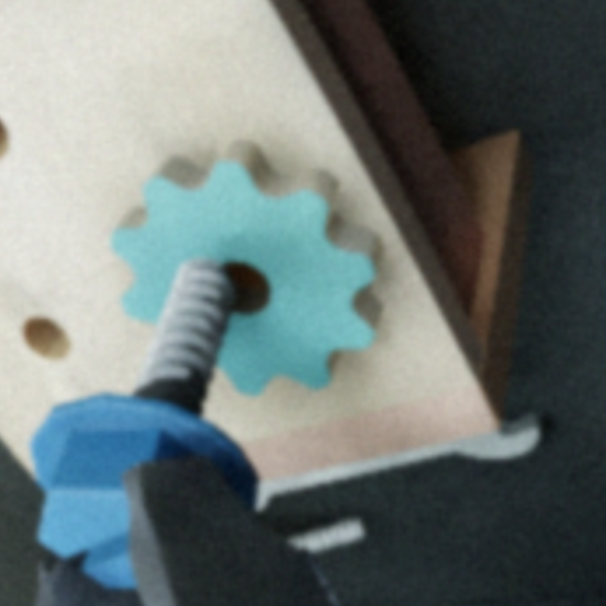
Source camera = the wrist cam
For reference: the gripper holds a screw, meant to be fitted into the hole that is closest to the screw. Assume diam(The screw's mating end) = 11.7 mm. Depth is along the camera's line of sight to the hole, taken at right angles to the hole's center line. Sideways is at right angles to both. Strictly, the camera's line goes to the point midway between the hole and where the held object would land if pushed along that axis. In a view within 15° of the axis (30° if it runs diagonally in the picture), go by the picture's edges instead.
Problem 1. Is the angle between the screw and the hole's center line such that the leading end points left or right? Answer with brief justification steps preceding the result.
Leading end at (205, 279)
50 mm back along its center line: (133, 496)
If it were straight, that would be at (92, 473)
The difference has a component of 47.1 px right
At about 6.91 px/mm, that's 47.1 / 6.91 = 6.8 mm
Its tail end leans asin(6.8 / 50) = 8° that way, so its leading end points left
Answer: Left
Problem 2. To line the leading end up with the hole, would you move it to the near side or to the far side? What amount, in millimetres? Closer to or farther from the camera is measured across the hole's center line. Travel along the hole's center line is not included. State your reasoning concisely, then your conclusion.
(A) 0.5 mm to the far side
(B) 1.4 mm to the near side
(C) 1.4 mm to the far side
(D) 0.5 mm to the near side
Leading end at (205, 279), hole at (240, 288)
Gap along the axis ≈ 4.3 mm
Pushed straight in, it lands at (212, 266)
Its miss has a component of 6.0 px to the near side
Scale that way ≈ 4.15 px/mm
Offset = 6.0 / 4.15 = 1.4 mm
Answer: C
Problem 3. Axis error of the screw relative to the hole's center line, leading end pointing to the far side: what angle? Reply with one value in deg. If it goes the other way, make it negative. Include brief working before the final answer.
If it were straight, the screw would be seen about 40° from end-on
It's seen about 41° from end-on
Its tail end leans 41 - 40 = 1° to the far side, so its leading end points to the near side
Answer: -1
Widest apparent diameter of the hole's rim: 64 px
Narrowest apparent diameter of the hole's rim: 49 px
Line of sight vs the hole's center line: 39°
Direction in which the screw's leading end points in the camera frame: [0.14, -0.70, 0.70]
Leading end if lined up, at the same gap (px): (233, 301)
